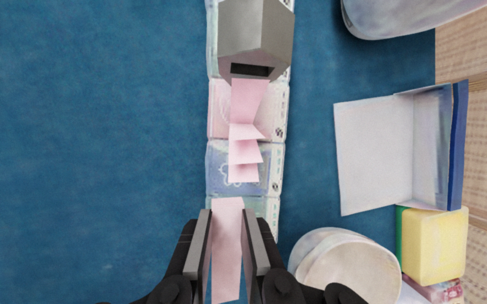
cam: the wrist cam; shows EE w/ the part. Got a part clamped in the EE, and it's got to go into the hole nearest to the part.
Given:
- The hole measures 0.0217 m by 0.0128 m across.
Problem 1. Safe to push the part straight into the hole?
Not yet. Tilt the part's rear end 8° closer to the camera, pivoting on its leading end. Turn it 5° counterclockwise, as seen from its rear end. Move the part 10 mm right and 2 mm closer to the camera. Then slide it straight in.
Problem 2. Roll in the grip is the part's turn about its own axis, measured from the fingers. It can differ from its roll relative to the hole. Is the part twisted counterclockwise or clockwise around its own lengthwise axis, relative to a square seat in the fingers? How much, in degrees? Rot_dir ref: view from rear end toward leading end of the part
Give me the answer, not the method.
clockwise, 6°
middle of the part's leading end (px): (227, 202)
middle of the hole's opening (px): (251, 70)
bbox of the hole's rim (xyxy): [230, 62, 275, 77]
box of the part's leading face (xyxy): [211, 196, 244, 208]
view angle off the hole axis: 68°
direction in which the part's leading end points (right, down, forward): [0.06, -0.96, -0.27]
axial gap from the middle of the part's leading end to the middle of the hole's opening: 74 mm
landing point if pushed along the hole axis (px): (232, 70)
